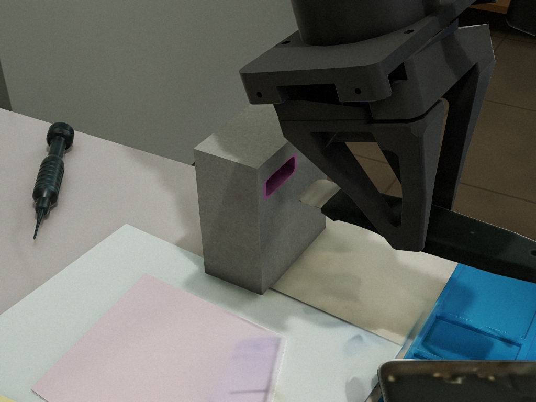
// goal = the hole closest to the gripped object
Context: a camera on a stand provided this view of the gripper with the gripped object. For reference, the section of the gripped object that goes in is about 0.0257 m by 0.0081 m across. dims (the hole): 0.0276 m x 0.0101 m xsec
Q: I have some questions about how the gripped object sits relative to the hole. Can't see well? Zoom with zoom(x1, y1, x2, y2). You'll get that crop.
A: zoom(250, 80, 530, 360)
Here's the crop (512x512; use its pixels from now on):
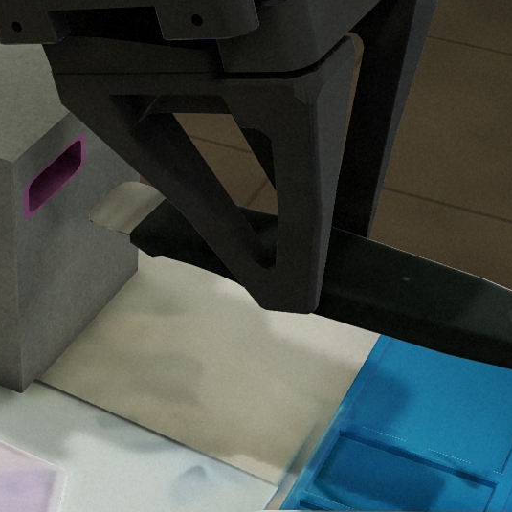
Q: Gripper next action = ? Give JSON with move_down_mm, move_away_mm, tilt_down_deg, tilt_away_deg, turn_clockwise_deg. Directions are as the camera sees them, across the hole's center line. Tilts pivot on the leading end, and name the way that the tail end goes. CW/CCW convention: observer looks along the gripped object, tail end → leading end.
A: {"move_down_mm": -1.9, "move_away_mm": -0.8, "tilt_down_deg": 0, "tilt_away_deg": 6, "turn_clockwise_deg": 2}
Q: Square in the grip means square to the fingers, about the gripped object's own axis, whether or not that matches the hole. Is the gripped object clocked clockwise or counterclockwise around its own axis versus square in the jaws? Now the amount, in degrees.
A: Counterclockwise, 1 degree
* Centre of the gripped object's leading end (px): [103, 198]
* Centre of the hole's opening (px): [55, 175]
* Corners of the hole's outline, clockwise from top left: [28, 184], [80, 136], [81, 166], [29, 216]
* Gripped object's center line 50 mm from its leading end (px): [268, 252]
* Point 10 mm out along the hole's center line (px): [87, 185]
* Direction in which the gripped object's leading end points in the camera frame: [-0.80, -0.28, 0.53]
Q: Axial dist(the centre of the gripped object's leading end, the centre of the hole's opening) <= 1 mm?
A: No
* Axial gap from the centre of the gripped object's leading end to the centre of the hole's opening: 15.3 mm
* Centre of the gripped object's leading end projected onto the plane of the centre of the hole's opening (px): [54, 182]
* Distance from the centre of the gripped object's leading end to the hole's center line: 2.1 mm
